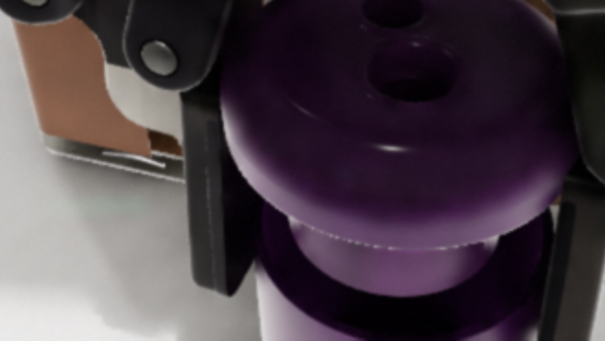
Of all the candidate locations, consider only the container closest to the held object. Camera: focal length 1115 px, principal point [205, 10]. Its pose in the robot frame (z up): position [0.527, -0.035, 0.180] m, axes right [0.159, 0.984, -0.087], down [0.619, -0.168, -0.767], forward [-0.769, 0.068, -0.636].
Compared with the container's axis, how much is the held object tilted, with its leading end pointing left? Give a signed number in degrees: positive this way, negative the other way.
1.3

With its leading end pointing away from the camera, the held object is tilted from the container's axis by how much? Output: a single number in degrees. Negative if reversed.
-3.9

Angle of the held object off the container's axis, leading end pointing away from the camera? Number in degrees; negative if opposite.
-3.9

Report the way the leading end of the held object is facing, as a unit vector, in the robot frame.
[0.06, -0.04, -1.00]

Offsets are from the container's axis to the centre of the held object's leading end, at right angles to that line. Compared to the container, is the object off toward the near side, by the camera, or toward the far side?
Toward the near side, 2.6 mm.

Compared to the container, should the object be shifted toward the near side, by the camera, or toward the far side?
Toward the far side, 2.6 mm.

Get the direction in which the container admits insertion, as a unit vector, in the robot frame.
[0.00, 0.00, -1.00]

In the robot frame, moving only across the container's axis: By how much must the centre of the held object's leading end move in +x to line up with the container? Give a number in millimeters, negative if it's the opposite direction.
-2.2

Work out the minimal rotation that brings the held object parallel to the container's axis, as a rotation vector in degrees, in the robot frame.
[2, 3, 0]

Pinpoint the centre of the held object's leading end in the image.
[392, 213]

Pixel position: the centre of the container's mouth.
[400, 216]

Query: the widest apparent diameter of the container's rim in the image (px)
281 px

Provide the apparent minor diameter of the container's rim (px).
216 px

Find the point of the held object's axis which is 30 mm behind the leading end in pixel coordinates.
[403, 43]

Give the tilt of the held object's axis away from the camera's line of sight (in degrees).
43.9 degrees

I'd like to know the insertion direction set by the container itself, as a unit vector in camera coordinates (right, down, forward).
[0.09, 0.77, 0.64]

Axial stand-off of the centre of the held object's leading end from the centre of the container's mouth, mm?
3.7 mm

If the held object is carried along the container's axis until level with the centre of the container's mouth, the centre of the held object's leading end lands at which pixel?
[392, 230]

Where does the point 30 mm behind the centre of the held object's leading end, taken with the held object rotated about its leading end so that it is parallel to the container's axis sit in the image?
[397, 54]
